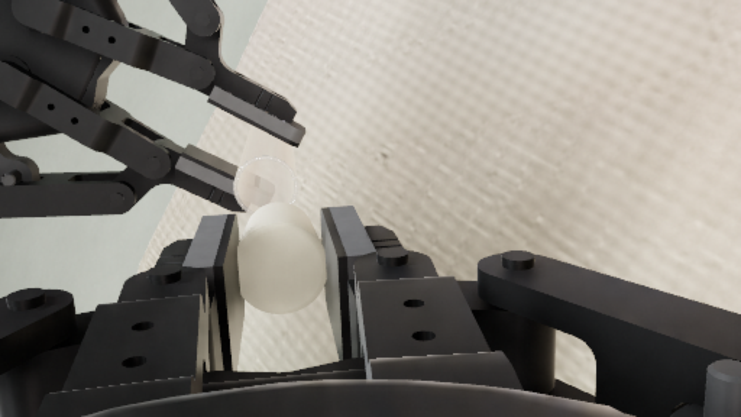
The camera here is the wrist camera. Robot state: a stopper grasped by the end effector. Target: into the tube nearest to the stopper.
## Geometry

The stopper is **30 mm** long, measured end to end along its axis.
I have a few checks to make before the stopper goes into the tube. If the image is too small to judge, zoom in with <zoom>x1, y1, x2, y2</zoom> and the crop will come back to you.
<zoom>190, 100, 420, 330</zoom>
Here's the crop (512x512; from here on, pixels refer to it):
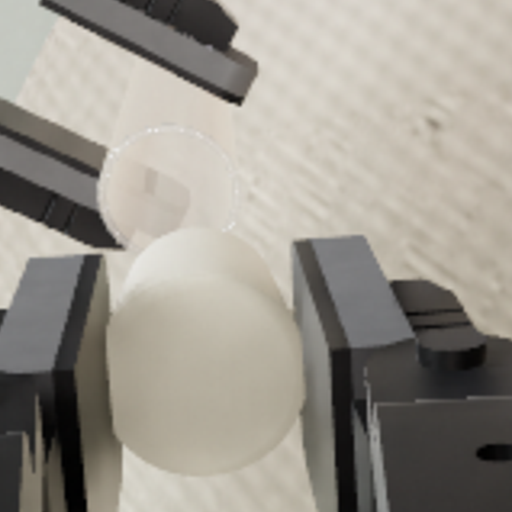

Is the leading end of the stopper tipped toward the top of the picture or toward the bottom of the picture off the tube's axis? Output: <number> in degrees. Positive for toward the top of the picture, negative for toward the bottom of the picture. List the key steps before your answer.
Leading end at (200, 299)
30 mm back along its center line: (202, 379)
If it were straight, that would be at (198, 386)
The difference has a component of 6.9 px toward the top of the picture
At about 10.6 px/mm, that's 6.9 / 10.6 = 0.7 mm
Its rear end leans asin(0.7 / 30) = 1° that way, so its leading end points toward the bottom of the picture
Answer: -1

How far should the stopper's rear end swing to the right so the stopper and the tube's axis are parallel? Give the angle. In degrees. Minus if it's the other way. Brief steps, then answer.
Leading end at (200, 299)
30 mm back along its center line: (202, 379)
If it were straight, that would be at (198, 386)
The difference has a component of 4.1 px to the right
At about 11.19 px/mm, that's 4.1 / 11.19 = 0.4 mm
Its rear end leans asin(0.4 / 30) = 1° that way, so its leading end points to the left
Answer: -1

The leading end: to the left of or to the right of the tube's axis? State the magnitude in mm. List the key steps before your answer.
Leading end at (200, 299), tube at (169, 195)
Gap along the axis ≈ 61.2 mm
Pushed straight in, it lands at (201, 186)
Its miss has a component of 32.0 px to the right
Scale that way ≈ 7.09 px/mm
Offset = 32.0 / 7.09 = 4.5 mm
Answer: 4.5 mm right

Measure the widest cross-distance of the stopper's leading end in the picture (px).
154

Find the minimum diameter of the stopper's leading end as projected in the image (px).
147

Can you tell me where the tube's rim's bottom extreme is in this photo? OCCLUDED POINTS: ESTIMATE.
(171, 255)

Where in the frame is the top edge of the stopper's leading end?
(197, 224)
